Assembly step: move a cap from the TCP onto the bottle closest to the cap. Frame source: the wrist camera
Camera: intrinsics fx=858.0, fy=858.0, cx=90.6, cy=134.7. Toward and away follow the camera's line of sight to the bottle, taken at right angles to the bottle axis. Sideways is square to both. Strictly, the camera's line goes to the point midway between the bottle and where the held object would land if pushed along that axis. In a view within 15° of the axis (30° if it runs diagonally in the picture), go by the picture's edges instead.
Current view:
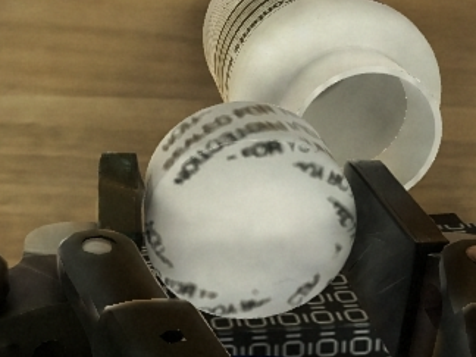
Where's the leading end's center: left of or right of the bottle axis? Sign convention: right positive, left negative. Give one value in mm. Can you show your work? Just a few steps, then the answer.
Leading end at [238, 186], bottle at [365, 139]
Gap along the axis ≈ 6.1 mm
Pushed straight on, it lands at [234, 173]
Its miss has a component of 131.4 px left
Scale that way ≈ 5.05 px/mm
Offset = 131.4 / 5.05 = 26.0 mm
Answer: -26.0
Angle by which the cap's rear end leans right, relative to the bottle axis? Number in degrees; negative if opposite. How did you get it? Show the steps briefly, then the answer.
Leading end at [238, 186]
10 mm back along its center line: [247, 212]
If it were straight, that would be at [247, 210]
The difference has a component of 1.4 px left
At about 5.38 px/mm, that's 1.4 / 5.38 = 0.3 mm
Its rear end leans asin(0.3 / 10) = 2° that way, so its leading end points right
Answer: -2
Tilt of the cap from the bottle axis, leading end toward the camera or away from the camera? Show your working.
Leading end at [238, 186]
10 mm back along its center line: [247, 212]
If it were straight, that would be at [247, 210]
The difference has a component of 2.3 px away from the camera
At about 4.75 px/mm, that's 2.3 / 4.75 = 0.5 mm
Its rear end leans asin(0.5 / 10) = 3° that way, so its leading end points toward the camera
Answer: Toward
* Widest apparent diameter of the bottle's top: 158 px
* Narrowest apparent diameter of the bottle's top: 136 px
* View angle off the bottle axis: 29°
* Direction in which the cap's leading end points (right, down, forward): [0.00, -0.43, 0.90]
